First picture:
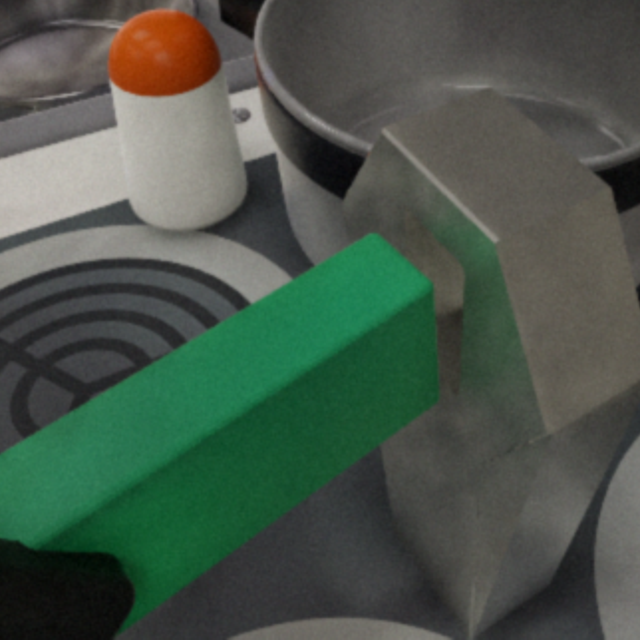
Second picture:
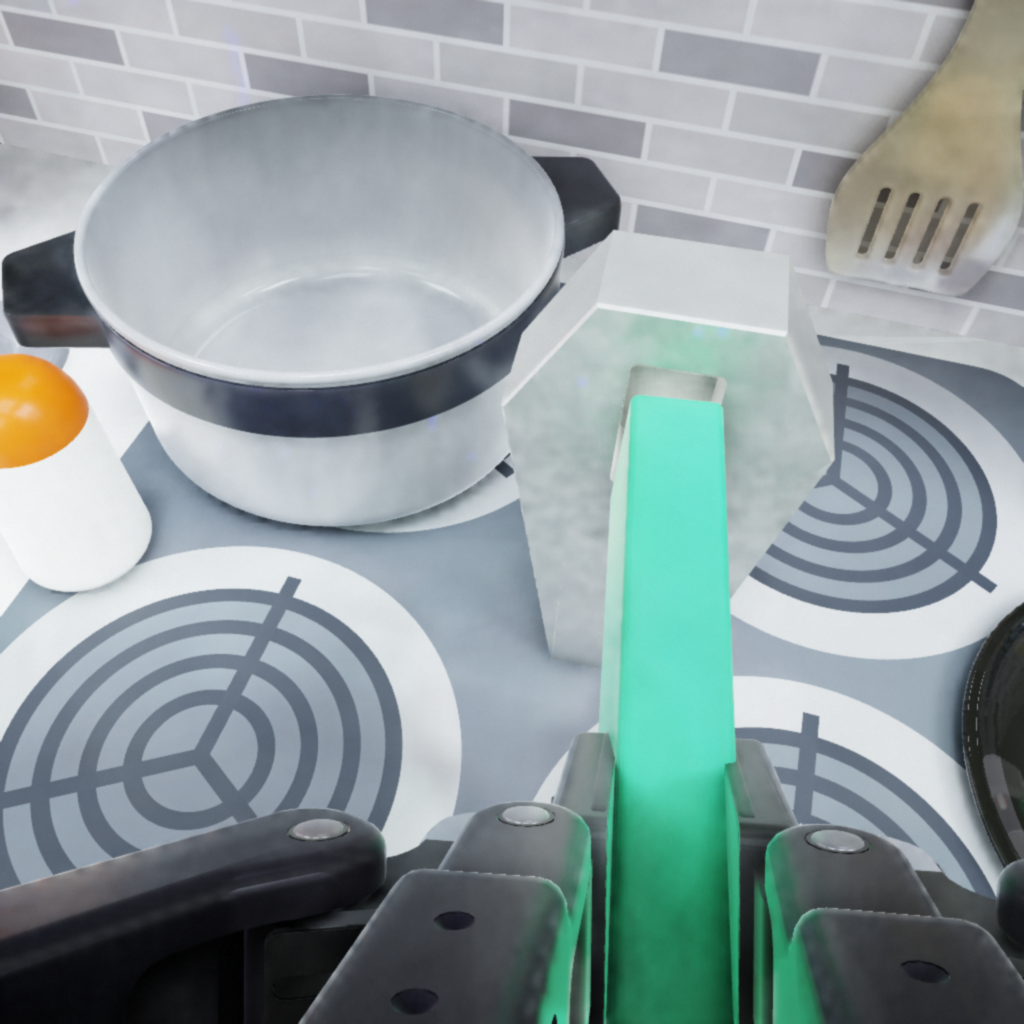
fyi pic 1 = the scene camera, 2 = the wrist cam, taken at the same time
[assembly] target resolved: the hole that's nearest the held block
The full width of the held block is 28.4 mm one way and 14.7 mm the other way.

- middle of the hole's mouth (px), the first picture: (432, 305)
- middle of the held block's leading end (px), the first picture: (410, 316)
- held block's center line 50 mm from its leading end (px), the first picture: (106, 519)
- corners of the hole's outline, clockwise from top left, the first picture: (404, 205), (464, 268), (459, 399), (405, 336)
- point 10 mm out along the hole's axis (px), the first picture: (377, 332)
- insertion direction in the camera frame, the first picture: [0.81, -0.34, 0.48]
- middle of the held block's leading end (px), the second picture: (663, 451)
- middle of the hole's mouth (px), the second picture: (664, 434)
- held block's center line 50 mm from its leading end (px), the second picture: (659, 730)
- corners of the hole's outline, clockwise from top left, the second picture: (630, 362), (728, 378), (694, 496), (609, 481)
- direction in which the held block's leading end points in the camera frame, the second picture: [0.10, -0.81, 0.57]
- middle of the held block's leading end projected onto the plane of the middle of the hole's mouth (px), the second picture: (665, 434)
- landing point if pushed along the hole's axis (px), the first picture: (433, 305)

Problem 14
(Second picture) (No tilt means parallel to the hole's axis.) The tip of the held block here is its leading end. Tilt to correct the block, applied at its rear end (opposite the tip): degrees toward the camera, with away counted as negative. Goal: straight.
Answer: 4°

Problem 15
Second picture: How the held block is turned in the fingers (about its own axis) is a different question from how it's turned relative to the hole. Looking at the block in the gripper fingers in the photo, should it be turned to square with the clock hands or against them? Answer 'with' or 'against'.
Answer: against

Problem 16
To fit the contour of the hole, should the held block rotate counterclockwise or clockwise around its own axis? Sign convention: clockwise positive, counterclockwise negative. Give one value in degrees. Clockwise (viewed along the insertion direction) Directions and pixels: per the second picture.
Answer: -1

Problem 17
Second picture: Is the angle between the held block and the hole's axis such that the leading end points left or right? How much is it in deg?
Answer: left, 5°
